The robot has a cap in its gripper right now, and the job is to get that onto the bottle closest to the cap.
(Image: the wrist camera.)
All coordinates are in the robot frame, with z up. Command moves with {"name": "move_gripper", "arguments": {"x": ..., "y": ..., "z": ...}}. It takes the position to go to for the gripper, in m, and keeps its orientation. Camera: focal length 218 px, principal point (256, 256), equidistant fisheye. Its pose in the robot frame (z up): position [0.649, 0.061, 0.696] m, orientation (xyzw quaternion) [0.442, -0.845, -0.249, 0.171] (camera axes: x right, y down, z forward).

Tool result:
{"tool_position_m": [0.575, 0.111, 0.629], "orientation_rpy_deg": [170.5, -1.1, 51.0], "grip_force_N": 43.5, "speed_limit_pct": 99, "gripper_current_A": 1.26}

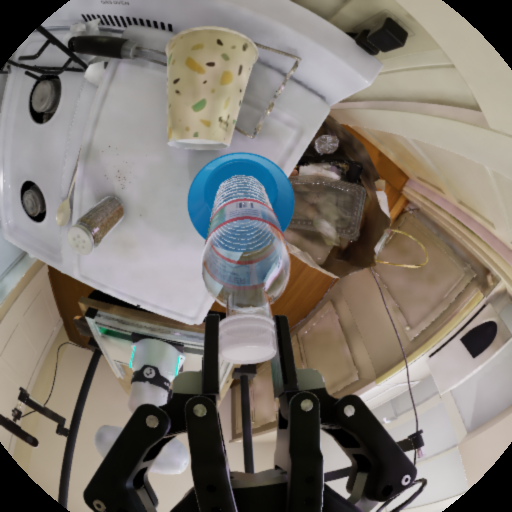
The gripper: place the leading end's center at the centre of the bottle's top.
{"name": "move_gripper", "arguments": {"x": 0.570, "y": 0.112, "z": 0.621}}
